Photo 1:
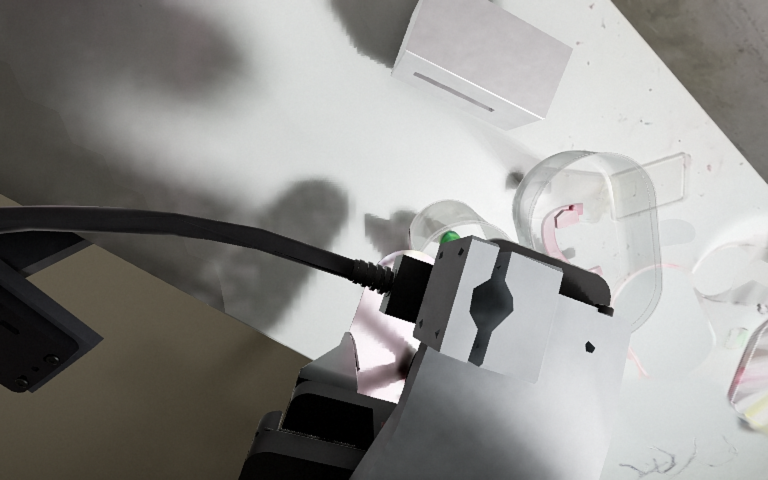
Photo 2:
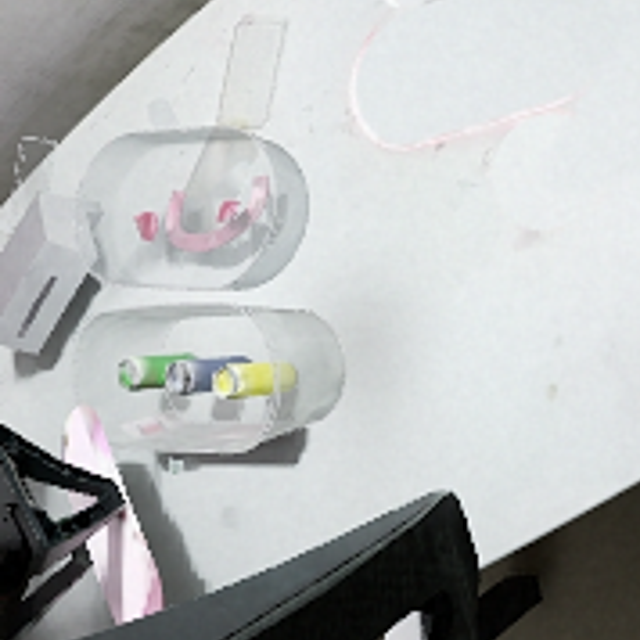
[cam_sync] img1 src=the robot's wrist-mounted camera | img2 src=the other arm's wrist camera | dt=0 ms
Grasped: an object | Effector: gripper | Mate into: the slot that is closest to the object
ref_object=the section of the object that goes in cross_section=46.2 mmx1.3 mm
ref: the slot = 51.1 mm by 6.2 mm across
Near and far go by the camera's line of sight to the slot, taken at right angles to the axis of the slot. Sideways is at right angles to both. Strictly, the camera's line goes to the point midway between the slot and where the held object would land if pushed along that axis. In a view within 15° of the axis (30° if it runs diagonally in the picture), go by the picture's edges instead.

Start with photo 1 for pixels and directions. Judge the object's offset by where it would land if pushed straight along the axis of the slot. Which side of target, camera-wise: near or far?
Near.
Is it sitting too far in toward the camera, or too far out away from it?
Too far in toward the camera
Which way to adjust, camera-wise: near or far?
Far.
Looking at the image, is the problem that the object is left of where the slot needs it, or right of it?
It's right of it.
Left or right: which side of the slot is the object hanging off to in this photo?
right
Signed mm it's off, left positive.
-14.7 mm
